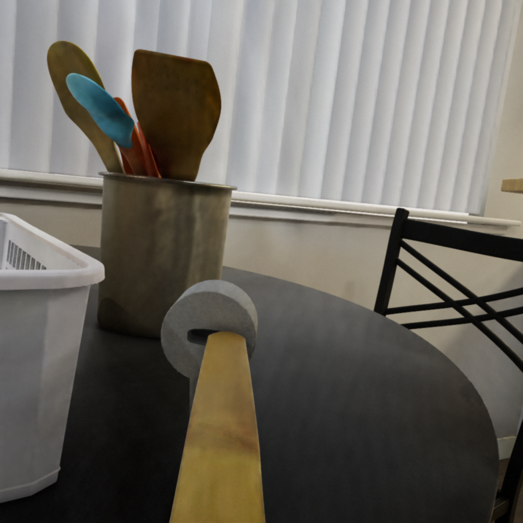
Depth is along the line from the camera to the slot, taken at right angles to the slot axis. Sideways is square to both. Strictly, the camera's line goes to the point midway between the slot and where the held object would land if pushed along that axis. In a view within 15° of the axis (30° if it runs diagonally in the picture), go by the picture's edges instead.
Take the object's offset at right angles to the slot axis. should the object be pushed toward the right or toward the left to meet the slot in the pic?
toward the left
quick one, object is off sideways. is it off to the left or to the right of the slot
to the right
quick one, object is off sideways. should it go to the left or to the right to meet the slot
to the left
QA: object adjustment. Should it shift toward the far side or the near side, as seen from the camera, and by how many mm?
Far side, 4.7 mm
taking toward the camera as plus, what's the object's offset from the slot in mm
+4.7 mm
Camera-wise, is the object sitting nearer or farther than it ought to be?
nearer
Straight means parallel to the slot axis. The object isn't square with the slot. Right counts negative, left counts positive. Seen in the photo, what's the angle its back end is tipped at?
-4.1°
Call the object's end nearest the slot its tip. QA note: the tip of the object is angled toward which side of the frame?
Left
